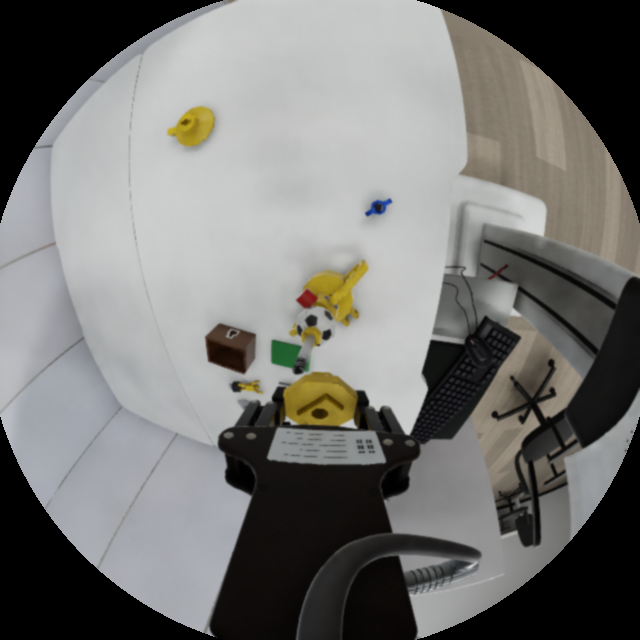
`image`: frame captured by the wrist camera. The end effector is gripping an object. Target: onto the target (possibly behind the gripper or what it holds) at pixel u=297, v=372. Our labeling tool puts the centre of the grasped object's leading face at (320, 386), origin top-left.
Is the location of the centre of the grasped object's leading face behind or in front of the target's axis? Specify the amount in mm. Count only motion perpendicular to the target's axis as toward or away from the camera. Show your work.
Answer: Leading end at (320, 386), target at (297, 372)
Gap along the axis ≈ 18.8 mm
Pushed straight on, it lands at (324, 370)
Its miss has a component of 10.7 px toward the viewer
Scale that way ≈ 0.91 px/mm
Offset = 10.7 / 0.91 = 11.8 mm
Answer: 11.8 mm in front
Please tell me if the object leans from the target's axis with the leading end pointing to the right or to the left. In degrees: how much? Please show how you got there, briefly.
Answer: Leading end at (320, 386)
20 mm back along its center line: (319, 406)
If it were straight, that would be at (315, 406)
The difference has a component of 4.5 px to the right
At about 1.49 px/mm, that's 4.5 / 1.49 = 3.0 mm
Its rear end leans asin(3.0 / 20) = 9° that way, so its leading end points to the left
Answer: 9° left
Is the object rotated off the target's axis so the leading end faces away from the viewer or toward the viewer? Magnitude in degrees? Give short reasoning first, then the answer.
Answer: Leading end at (320, 386)
20 mm back along its center line: (319, 406)
If it were straight, that would be at (315, 406)
The difference has a component of 0.9 px toward the viewer
At about 0.95 px/mm, that's 0.9 / 0.95 = 0.9 mm
Its rear end leans asin(0.9 / 20) = 3° that way, so its leading end points away from the viewer
Answer: 3° away
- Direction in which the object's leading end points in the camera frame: [0.02, -0.46, 0.89]
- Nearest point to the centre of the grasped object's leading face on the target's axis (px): (291, 387)
